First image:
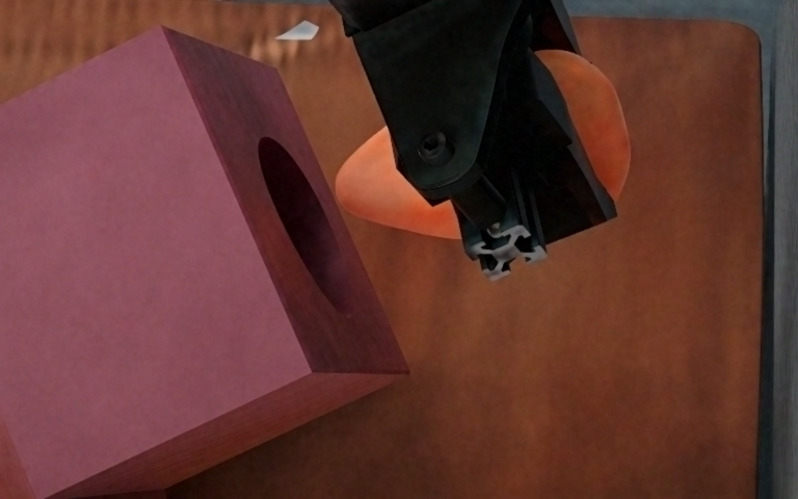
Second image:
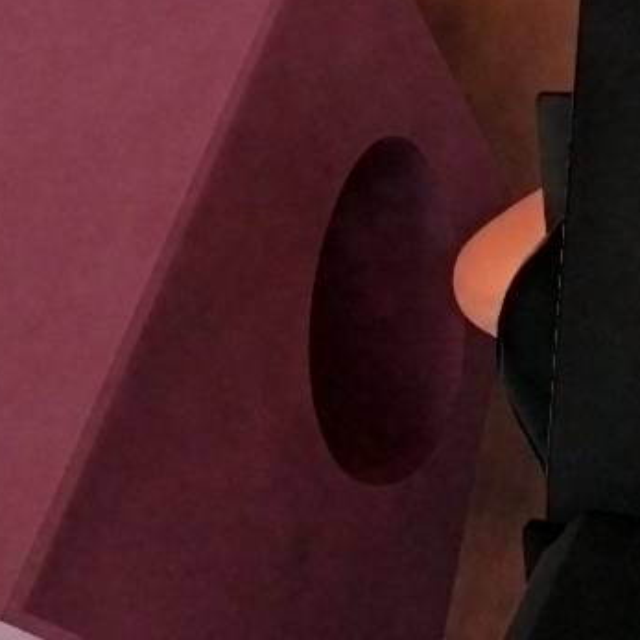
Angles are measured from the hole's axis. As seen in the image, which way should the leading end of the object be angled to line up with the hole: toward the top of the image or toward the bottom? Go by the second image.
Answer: top

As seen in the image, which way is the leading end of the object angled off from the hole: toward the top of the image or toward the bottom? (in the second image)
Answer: bottom

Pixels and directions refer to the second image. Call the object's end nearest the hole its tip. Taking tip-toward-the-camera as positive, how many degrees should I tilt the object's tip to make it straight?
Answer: -15 degrees

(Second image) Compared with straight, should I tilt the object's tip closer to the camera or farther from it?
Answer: Farther from the camera.

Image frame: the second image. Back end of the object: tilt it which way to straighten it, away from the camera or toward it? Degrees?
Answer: Toward the camera, 15°

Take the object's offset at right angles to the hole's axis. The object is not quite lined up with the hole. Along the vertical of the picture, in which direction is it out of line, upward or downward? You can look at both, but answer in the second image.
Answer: Upward

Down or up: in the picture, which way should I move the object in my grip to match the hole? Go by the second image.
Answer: down

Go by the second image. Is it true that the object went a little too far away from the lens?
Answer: No

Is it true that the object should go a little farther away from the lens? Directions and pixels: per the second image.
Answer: Yes
